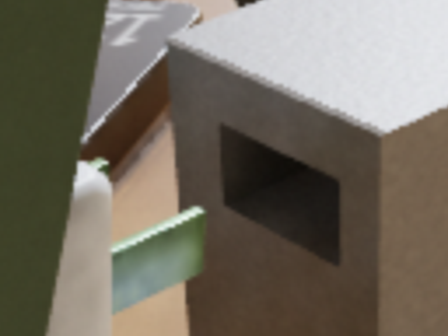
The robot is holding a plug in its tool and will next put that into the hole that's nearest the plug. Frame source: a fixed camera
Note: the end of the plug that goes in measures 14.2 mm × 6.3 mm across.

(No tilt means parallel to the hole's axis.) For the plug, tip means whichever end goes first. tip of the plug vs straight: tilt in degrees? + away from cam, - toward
+8°
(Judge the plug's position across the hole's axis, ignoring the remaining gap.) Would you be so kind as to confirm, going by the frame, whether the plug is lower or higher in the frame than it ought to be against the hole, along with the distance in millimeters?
Higher, 3.1 mm
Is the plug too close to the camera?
No.
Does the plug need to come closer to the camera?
Yes.
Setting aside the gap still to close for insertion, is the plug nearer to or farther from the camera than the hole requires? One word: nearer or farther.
farther
